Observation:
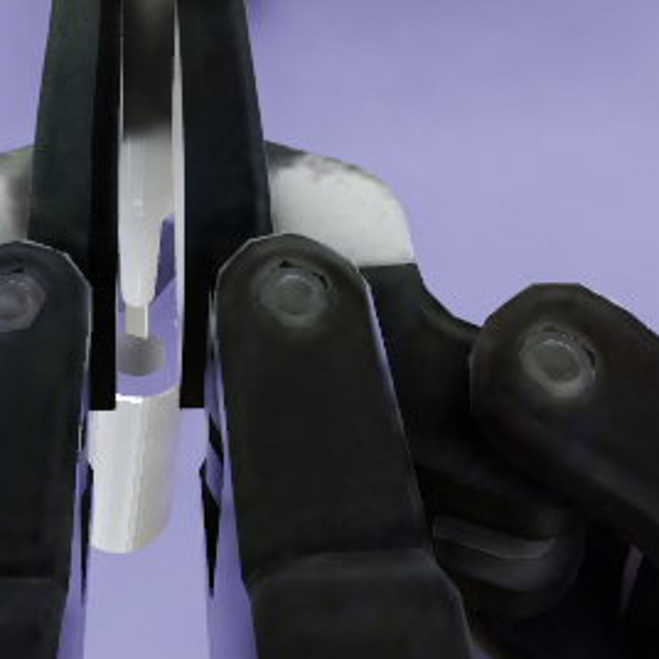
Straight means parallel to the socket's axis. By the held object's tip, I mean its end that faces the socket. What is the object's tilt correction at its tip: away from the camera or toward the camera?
The tip needs 11° toward the camera.
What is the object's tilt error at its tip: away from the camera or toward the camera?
The tip is off by 11° away from the camera.
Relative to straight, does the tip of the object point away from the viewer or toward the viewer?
away
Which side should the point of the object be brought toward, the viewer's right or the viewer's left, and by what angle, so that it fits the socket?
The viewer's left, 3°
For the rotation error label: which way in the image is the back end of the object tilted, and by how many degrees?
Left, 3°
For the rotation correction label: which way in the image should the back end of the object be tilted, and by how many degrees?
Right, 3°
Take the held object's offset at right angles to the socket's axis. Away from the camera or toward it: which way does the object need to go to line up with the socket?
away
